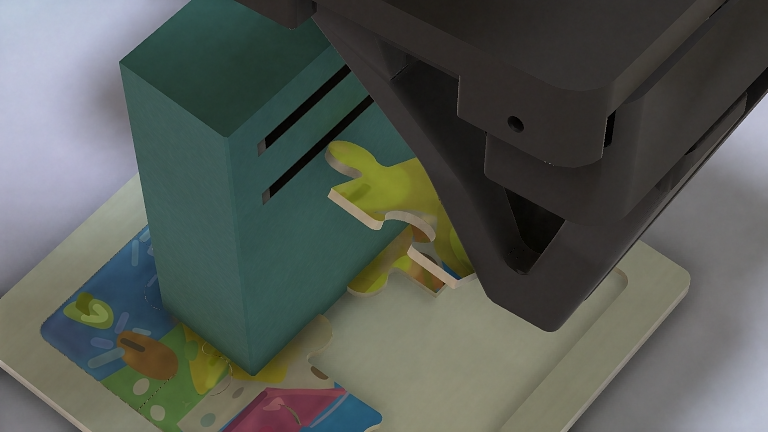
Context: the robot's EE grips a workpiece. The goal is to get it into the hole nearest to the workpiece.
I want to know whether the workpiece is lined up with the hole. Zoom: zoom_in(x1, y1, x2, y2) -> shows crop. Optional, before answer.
zoom_in(210, 0, 540, 330)
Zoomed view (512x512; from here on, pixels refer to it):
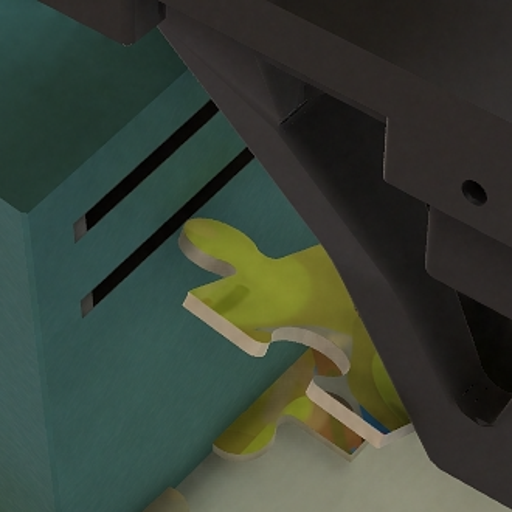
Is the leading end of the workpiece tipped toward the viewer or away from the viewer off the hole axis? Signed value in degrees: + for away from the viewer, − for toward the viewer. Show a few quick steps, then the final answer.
If it were straight, the workpiece would be seen about 66° from end-on
It's seen about 67° from end-on
Its rear end leans 67 - 66 = 1° away from the viewer, so its leading end points toward the viewer
=> -1
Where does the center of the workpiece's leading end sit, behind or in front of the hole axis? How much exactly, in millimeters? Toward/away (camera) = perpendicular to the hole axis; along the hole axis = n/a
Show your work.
Leading end at [188, 225], hole at [179, 218]
Gap along the axis ≈ 1.2 mm
Pushed straight in, it lands at [180, 220]
Its miss has a component of 2.2 px away from the viewer
Scale that way ≈ 3.4 px/mm
Offset = 2.2 / 3.4 = 0.6 mm
=> 0.6 mm behind
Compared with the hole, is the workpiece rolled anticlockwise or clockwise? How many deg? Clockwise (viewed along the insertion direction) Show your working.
Across its leading end, its midline runs from [185, 232] to [191, 219]
Matched to the hole, that would run from [188, 230] to [188, 221]
So it's rolled about 34° clockwise
=> 34° clockwise
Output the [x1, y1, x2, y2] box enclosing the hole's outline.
[91, 131, 263, 307]
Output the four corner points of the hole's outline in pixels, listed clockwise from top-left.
[91, 291], [263, 131], [263, 148], [93, 307]
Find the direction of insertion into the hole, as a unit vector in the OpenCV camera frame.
[-0.76, -0.54, 0.36]
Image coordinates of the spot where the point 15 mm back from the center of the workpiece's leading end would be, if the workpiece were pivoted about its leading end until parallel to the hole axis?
[284, 293]
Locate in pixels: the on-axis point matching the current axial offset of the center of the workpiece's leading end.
[187, 223]
